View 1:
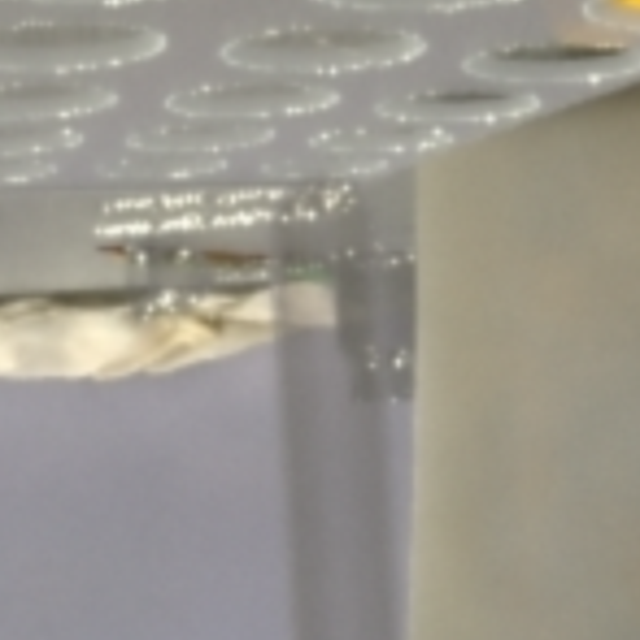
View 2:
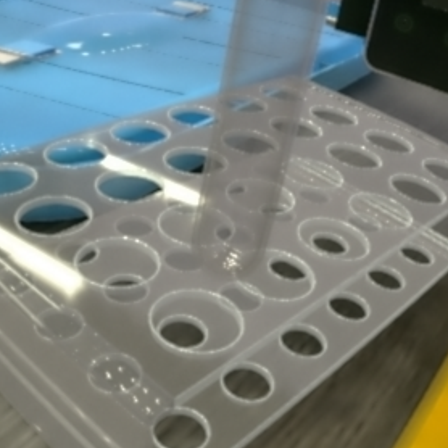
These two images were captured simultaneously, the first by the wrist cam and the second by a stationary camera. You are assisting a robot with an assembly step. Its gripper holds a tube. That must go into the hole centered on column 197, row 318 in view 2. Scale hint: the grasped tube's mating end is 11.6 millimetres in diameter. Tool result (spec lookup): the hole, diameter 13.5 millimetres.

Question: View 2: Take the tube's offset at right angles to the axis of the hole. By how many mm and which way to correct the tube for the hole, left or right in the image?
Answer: 2.7 mm left

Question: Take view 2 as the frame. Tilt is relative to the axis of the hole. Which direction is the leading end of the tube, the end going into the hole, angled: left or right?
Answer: left

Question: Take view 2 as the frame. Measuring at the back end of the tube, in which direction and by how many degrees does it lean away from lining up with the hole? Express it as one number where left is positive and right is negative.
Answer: -3°

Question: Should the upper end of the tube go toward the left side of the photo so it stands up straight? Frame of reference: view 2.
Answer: Yes

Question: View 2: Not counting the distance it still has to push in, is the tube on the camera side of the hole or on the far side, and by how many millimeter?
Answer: On the far side, 8.9 mm.

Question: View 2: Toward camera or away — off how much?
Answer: 8.9 mm away from the camera.

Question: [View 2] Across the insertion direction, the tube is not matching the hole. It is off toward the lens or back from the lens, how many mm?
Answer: Back from the lens, 8.9 mm.

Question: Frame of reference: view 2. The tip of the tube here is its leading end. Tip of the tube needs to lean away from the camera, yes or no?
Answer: Yes

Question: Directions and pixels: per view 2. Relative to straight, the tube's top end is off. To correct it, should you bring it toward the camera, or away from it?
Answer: toward

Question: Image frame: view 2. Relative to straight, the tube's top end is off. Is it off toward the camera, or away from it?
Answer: away
